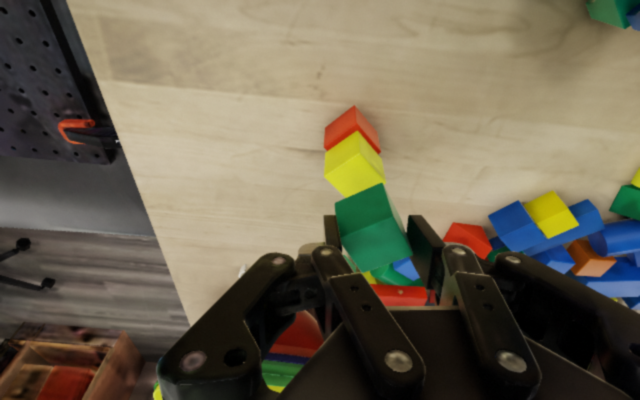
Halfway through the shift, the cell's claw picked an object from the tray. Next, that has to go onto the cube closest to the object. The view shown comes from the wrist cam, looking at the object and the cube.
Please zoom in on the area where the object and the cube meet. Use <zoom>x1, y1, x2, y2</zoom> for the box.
<zoom>280, 100, 460, 280</zoom>
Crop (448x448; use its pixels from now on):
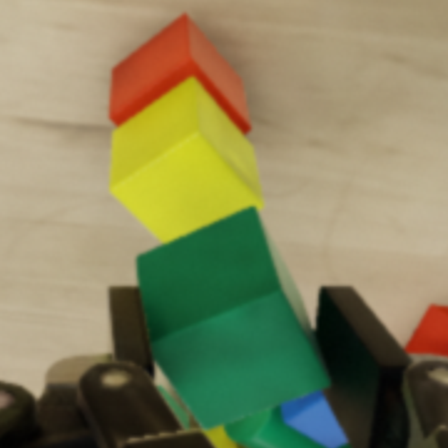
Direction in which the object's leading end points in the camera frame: [-0.02, -0.60, 0.80]

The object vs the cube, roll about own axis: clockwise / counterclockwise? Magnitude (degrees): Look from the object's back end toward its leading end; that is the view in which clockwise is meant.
Clockwise, 12°

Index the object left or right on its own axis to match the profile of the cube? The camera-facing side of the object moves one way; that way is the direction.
Left
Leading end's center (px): (219, 275)
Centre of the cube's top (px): (187, 199)

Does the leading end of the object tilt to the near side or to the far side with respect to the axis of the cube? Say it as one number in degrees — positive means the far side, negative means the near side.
+3

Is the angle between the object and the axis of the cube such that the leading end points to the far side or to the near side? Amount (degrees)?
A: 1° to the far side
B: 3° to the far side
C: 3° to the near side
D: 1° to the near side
B
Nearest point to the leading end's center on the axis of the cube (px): (192, 276)

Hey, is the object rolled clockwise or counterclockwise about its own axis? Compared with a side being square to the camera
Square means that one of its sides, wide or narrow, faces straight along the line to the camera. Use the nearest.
Counterclockwise

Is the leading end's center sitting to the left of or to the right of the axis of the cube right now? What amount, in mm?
Right, 6 mm
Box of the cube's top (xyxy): [107, 130, 266, 260]
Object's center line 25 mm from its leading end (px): (237, 352)

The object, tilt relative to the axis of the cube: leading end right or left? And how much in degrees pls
Left, 4°

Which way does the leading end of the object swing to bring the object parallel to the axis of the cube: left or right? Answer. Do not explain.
Right
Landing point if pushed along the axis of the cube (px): (211, 197)

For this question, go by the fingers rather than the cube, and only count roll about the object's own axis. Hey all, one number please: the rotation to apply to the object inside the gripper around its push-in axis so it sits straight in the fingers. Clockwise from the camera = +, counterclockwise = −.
29°

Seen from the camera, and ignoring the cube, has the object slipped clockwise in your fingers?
No
